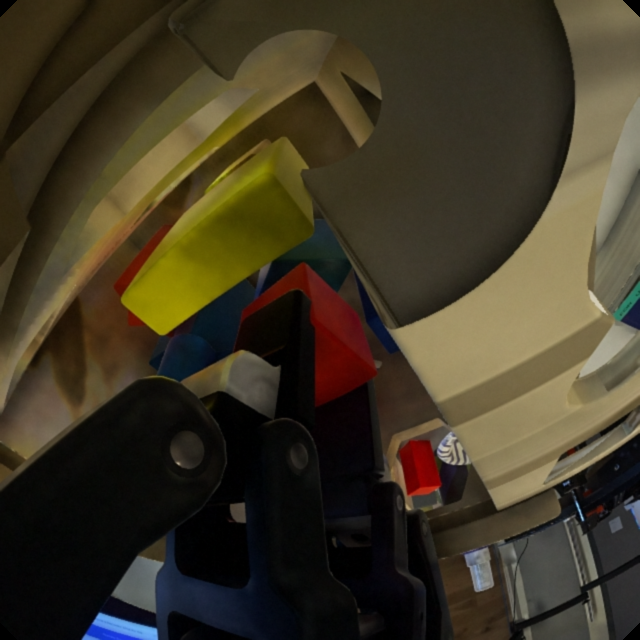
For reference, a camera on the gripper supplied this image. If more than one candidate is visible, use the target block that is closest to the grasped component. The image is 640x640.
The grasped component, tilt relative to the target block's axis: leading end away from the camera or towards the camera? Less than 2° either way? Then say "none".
none
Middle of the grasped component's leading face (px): (299, 311)
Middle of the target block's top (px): (299, 291)
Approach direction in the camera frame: [-0.05, -0.66, 0.75]
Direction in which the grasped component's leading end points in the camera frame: [-0.04, -0.66, 0.75]
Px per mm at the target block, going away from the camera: 2.1
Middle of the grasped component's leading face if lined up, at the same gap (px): (299, 312)
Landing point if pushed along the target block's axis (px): (299, 290)
